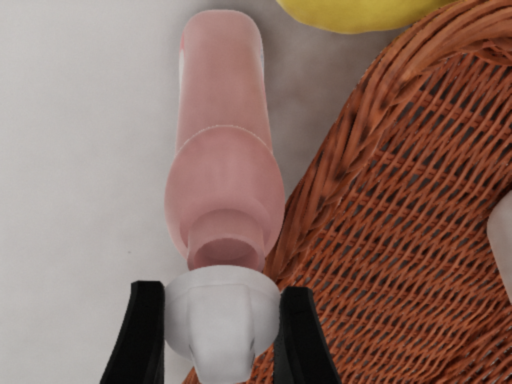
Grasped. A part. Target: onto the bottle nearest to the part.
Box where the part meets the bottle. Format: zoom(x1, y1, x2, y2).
zoom(90, 140, 320, 370)
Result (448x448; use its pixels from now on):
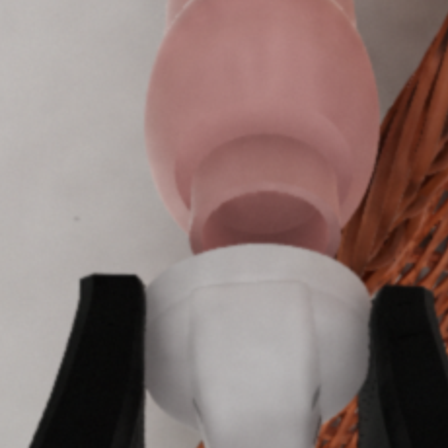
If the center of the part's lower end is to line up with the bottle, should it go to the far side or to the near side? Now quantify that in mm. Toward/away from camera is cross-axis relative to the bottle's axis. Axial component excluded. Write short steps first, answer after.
Leading end at [254, 311], bottle at [265, 238]
Gap along the axis ≈ 9.0 mm
Pushed straight on, it lands at [253, 257]
Its miss has a component of 18.8 px to the far side
Scale that way ≈ 5.59 px/mm
Offset = 18.8 / 5.59 = 3.4 mm
Final answer: Near side, 3.4 mm
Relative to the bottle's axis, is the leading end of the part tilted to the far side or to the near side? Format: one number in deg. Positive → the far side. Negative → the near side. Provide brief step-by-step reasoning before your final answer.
Leading end at [254, 311]
10 mm back along its center line: [257, 384]
If it were straight, that would be at [254, 378]
The difference has a component of 6.0 px to the far side
At about 5.53 px/mm, that's 6.0 / 5.53 = 1.1 mm
Its tail end leans asin(1.1 / 10) = 6° that way, so its leading end points to the near side
Final answer: -6
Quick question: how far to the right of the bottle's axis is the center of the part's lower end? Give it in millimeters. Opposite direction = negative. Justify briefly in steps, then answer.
Leading end at [254, 311], bottle at [265, 238]
Gap along the axis ≈ 9.0 mm
Pushed straight on, it lands at [253, 257]
Its miss has a component of 11.8 px left
Scale that way ≈ 7.97 px/mm
Offset = 11.8 / 7.97 = 1.5 mm
Final answer: -1.5
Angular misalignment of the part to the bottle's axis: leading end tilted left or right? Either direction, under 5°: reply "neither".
neither
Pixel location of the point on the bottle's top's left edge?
[188, 239]
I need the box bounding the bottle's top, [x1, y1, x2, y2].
[188, 182, 340, 290]
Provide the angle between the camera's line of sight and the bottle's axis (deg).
45°
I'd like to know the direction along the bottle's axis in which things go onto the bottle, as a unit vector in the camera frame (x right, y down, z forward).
[-0.05, -0.62, 0.78]
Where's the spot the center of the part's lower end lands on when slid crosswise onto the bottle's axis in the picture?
[266, 292]
